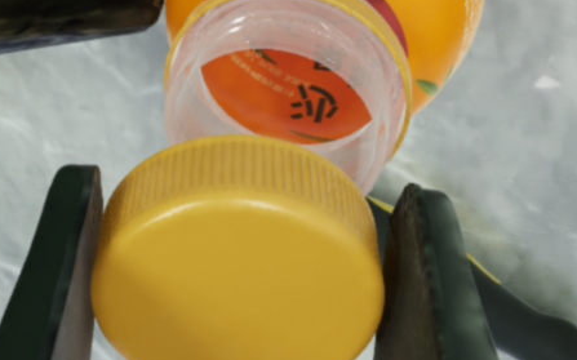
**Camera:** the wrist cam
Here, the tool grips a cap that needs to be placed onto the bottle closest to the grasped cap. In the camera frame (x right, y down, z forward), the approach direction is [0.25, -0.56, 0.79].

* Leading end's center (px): (237, 245)
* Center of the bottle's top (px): (271, 138)
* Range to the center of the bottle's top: 12.1 cm
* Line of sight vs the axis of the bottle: 38.1°
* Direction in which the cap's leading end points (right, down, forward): [0.04, -0.56, 0.83]
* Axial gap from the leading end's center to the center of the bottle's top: 13 mm
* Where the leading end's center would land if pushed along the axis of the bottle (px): (254, 189)
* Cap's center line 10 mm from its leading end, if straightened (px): (221, 295)
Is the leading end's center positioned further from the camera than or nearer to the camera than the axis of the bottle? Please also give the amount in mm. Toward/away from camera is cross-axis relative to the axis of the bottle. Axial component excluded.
Further, 11 mm
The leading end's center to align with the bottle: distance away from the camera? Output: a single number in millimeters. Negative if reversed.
-11
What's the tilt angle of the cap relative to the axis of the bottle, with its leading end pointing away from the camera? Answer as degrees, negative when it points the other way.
3.9
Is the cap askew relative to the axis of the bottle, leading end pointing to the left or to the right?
Left
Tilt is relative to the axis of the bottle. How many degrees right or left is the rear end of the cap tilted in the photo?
11.3° right.
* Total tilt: 12.0°
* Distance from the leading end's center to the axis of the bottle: 11 mm
